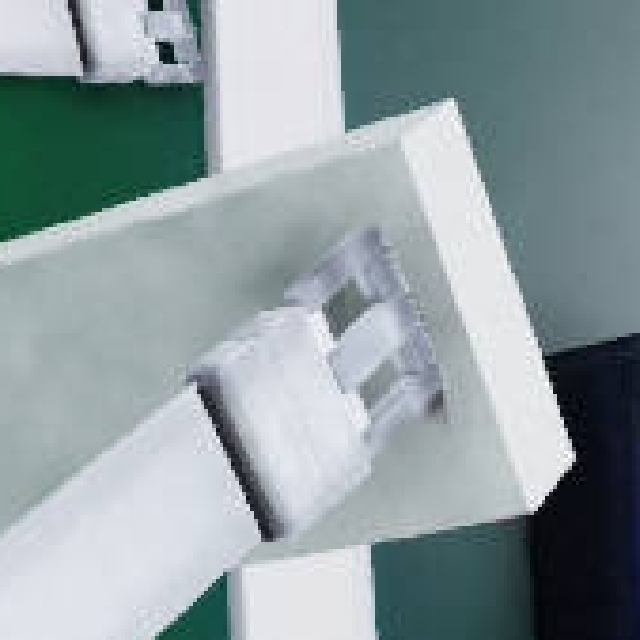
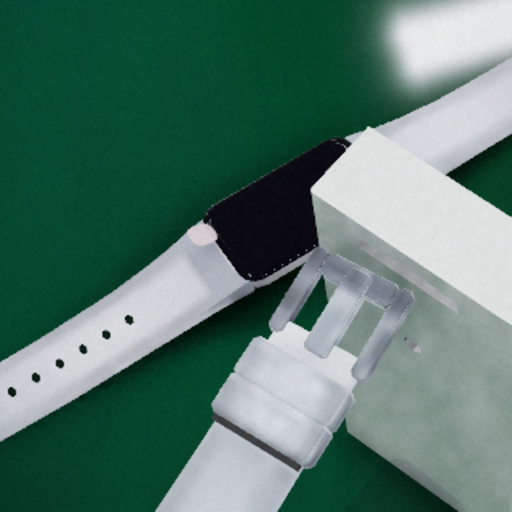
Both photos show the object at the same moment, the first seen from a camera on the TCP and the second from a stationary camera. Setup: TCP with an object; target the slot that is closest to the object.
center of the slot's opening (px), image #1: (408, 335)
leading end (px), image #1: (410, 302)
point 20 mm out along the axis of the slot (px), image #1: (342, 399)
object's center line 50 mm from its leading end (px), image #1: (150, 525)
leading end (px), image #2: (369, 268)
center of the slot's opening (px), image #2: (407, 274)
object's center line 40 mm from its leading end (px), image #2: (241, 460)
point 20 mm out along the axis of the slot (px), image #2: (336, 355)
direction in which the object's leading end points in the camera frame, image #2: [0.54, -0.81, 0.22]
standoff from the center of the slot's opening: 5 mm
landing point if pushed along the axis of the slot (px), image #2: (385, 249)
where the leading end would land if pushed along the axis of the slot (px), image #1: (424, 289)

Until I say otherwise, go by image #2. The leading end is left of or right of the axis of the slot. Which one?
left

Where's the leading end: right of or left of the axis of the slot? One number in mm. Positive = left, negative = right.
6

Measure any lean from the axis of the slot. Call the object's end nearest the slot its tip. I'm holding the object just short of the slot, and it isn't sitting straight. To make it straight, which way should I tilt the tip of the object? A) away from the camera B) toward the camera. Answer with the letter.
A

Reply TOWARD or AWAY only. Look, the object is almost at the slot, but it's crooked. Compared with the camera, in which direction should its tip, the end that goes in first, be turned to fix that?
AWAY
